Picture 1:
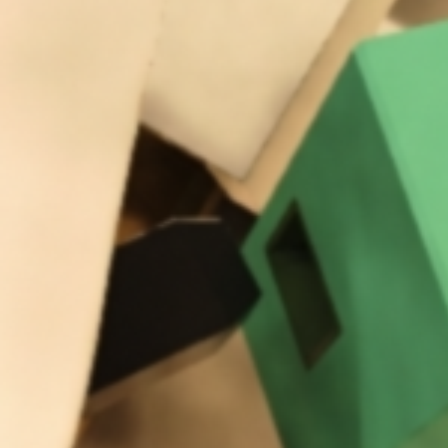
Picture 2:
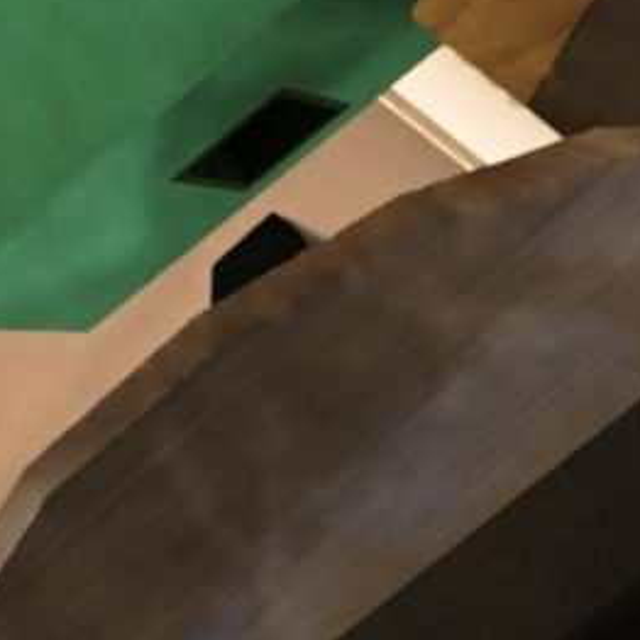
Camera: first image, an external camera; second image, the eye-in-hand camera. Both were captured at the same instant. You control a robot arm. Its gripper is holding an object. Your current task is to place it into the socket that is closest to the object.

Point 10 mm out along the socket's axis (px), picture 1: (194,316)
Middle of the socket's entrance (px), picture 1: (301,287)
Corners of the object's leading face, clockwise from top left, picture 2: (200,268), (271,204), (323,225), (254,287)
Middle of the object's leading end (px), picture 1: (238,268)
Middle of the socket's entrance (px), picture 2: (263,141)
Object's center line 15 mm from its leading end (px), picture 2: (349,385)
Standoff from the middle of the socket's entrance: 7 mm
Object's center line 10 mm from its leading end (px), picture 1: (131,318)
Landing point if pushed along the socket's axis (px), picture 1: (310,249)
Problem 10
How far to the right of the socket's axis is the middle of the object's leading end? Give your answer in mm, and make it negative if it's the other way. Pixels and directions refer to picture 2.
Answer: -5
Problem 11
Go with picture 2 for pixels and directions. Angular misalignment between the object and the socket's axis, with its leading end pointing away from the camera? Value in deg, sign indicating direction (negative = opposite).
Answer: 10.7
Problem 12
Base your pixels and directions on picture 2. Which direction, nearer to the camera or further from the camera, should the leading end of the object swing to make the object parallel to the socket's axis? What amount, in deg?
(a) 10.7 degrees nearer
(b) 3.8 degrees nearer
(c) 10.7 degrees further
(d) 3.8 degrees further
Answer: a
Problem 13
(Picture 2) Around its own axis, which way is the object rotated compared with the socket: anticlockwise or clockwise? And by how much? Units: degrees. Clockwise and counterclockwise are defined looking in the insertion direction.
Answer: 2.2 degrees clockwise
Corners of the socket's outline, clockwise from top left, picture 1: (295,209), (336,324), (305,360), (268,253)
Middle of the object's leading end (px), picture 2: (262,246)
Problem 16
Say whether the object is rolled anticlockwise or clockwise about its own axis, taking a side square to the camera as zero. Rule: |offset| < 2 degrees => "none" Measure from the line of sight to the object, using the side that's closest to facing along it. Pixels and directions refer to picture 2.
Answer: Anticlockwise
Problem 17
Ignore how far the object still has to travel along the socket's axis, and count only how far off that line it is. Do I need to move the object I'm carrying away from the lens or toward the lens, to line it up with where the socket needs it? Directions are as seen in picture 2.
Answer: I need to move it toward the lens.
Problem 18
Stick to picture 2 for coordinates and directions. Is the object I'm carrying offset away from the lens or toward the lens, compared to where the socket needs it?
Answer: It's offset away from the lens.
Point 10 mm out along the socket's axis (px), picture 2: (324,239)
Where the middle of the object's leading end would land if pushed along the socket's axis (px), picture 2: (223,183)
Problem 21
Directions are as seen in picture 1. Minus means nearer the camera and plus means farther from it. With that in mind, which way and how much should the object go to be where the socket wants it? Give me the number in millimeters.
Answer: +5 mm
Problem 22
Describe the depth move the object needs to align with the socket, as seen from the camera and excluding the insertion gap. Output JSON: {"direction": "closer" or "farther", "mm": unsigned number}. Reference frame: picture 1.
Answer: {"direction": "farther", "mm": 5}
